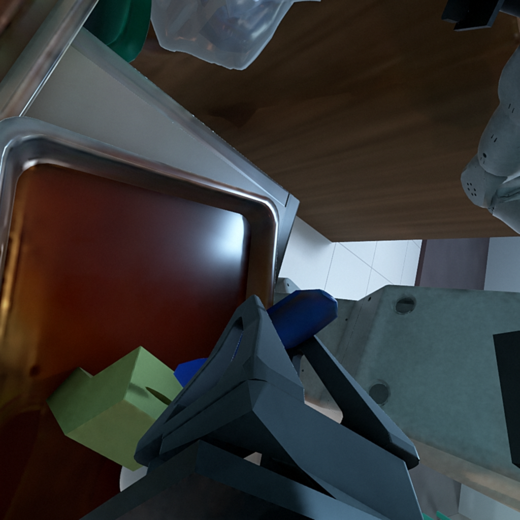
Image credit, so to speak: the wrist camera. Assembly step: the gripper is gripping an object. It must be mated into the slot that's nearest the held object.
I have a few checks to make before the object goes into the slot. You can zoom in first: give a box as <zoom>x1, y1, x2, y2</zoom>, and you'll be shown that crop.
<zoom>90, 200, 410, 520</zoom>
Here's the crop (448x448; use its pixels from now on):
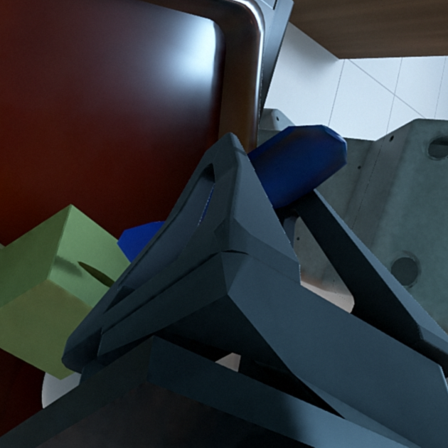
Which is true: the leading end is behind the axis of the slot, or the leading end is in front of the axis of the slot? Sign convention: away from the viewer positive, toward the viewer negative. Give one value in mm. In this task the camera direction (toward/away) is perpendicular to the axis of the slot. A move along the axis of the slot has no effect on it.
-8.1
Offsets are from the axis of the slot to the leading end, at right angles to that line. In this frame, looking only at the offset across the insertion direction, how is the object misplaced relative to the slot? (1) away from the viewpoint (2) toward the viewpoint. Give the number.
2
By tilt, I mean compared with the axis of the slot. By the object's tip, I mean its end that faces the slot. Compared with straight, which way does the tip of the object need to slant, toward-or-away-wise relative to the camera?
Toward the camera
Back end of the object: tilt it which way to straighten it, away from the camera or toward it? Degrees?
Away from the camera, 21°
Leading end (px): (134, 261)
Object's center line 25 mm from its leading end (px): (164, 242)
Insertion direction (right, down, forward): [-0.81, 0.54, 0.22]
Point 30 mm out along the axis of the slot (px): (151, 251)
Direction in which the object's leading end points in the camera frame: [-0.65, 0.53, 0.55]
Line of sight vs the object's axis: 35 degrees
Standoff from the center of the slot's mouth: 25.2 mm
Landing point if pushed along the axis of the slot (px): (94, 285)
